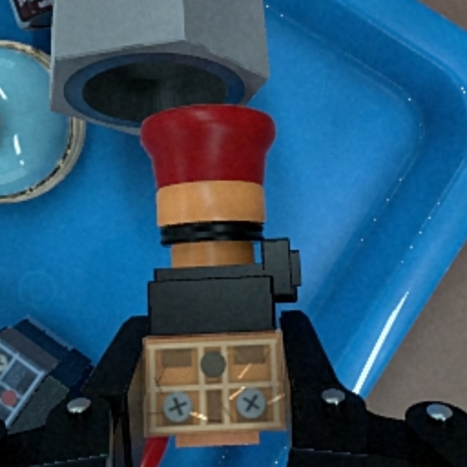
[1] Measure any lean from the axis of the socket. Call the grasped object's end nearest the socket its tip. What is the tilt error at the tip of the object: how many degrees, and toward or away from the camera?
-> 6.5° toward the camera
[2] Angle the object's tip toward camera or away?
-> away
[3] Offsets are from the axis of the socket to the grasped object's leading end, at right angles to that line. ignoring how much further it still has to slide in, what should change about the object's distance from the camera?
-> make it farther
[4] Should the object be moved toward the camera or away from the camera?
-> away from the camera
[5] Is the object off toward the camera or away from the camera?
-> toward the camera
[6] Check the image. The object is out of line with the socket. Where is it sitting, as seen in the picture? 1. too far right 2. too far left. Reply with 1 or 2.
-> 1
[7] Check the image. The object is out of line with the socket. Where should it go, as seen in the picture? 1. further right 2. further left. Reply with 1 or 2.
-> 2
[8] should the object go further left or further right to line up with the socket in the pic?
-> further left
